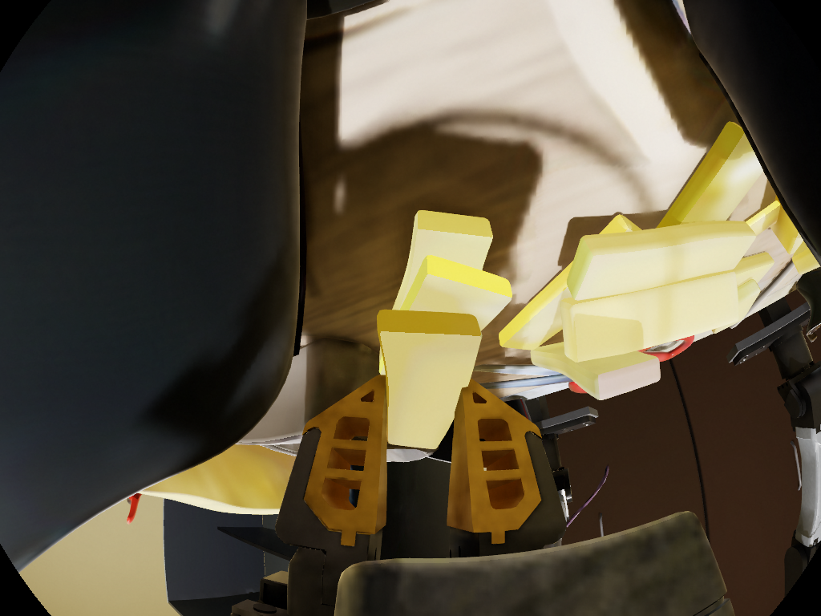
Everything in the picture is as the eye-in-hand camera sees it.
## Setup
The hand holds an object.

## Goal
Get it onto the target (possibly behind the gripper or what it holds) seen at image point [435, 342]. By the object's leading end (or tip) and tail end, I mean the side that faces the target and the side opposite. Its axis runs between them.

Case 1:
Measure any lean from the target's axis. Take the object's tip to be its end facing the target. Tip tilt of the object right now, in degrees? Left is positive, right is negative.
-3°
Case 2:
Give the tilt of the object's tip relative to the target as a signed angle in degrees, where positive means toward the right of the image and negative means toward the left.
+3°
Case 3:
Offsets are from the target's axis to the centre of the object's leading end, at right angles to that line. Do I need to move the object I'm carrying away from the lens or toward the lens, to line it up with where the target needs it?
I need to move it toward the lens.
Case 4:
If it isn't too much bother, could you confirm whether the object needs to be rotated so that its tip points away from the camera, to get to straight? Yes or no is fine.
No
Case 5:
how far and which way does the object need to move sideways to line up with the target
8 mm right
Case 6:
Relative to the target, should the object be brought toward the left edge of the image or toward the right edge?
It should be brought toward the right edge.
